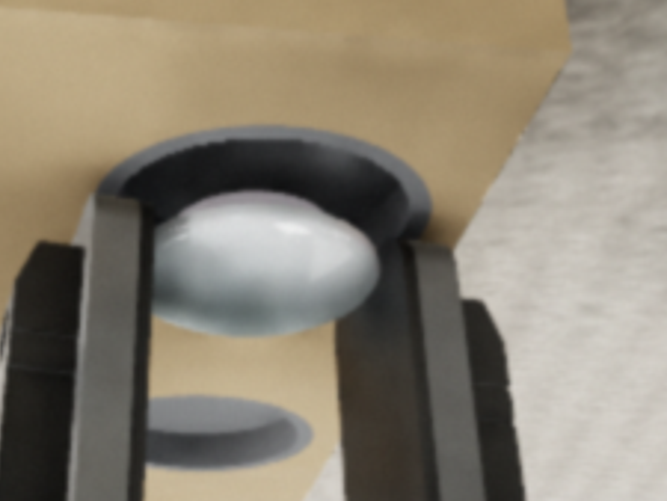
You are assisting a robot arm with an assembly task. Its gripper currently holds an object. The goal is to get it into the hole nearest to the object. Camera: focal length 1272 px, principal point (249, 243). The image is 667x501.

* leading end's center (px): (251, 234)

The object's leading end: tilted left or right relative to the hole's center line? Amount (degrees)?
1° left
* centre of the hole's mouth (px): (261, 217)

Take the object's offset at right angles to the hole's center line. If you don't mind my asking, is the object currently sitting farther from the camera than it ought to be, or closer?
farther
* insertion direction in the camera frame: [0.00, -0.89, 0.46]
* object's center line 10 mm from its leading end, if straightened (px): (251, 311)

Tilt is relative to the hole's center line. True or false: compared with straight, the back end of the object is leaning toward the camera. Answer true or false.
true

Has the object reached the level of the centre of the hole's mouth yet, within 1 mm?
yes
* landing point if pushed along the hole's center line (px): (251, 230)
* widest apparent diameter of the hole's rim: 297 px
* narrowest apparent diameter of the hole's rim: 142 px
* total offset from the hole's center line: 3.4 mm
